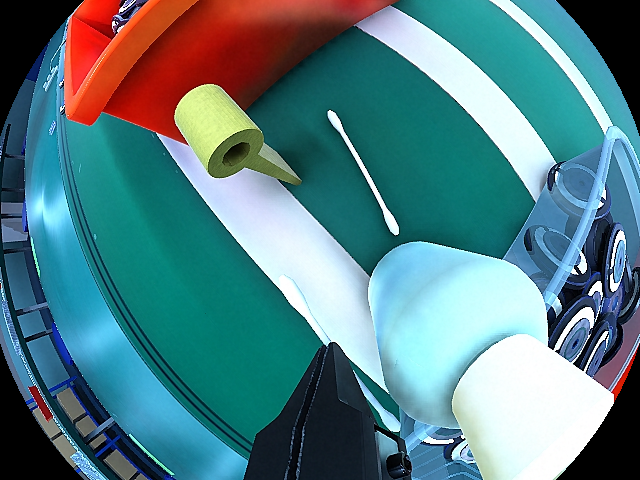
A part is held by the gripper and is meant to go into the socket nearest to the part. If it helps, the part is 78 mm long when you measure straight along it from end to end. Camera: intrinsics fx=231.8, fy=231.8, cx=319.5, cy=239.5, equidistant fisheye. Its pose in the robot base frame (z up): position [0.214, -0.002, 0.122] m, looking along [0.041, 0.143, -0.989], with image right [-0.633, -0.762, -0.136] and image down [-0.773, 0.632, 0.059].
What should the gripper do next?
Swing the part's tail end 6 degrees to the right, pivoting on its leading end. Shift the part 11.2 mm to the right and 14.9 mm nearer to the camera. Then guide it straight in.
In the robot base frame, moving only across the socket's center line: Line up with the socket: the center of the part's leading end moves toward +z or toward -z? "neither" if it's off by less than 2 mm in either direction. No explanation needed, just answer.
+z
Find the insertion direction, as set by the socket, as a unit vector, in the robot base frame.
[1.00, 0.00, 0.00]
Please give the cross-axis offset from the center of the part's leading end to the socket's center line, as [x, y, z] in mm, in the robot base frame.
[0.0, -15.0, 11.0]
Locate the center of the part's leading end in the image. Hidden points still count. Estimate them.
x=281, y=275
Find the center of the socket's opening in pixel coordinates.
x=236, y=154
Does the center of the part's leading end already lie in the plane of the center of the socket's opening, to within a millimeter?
no
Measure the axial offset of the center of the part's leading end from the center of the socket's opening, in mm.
33.3 mm
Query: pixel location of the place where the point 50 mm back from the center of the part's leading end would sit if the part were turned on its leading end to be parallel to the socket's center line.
x=377, y=383
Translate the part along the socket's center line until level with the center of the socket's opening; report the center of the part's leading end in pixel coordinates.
x=220, y=195
